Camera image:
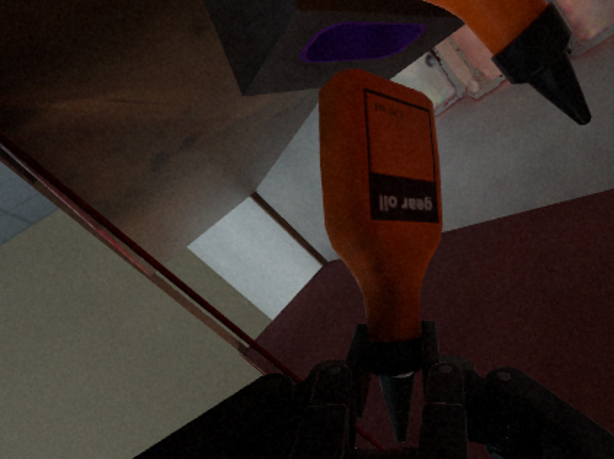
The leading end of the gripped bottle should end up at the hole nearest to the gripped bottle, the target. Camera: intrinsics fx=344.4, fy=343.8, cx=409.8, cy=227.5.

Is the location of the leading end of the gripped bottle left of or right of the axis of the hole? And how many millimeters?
left, 2.3 mm
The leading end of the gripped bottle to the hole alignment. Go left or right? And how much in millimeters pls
right, 2.3 mm
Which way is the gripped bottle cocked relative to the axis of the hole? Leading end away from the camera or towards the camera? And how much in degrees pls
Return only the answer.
away, 17 degrees
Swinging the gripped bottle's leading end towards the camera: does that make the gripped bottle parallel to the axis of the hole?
yes
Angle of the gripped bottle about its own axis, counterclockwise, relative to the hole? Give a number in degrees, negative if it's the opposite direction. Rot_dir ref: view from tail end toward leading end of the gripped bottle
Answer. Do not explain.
-1
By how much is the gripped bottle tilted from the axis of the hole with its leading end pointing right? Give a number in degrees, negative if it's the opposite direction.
14
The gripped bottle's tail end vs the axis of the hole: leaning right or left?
left
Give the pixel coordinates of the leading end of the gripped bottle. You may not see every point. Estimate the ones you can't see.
[378, 94]
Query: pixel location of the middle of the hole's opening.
[366, 43]
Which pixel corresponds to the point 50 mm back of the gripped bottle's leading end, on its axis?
[385, 193]
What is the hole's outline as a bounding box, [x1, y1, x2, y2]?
[305, 23, 421, 61]
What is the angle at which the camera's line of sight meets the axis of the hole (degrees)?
70 degrees
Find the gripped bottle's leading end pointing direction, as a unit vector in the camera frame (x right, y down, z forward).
[-0.07, -0.99, 0.13]
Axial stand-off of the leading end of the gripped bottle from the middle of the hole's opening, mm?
23.2 mm
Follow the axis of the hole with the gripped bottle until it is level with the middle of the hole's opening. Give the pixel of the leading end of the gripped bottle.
[361, 46]
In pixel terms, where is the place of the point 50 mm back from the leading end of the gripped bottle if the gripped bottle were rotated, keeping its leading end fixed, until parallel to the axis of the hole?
[411, 190]
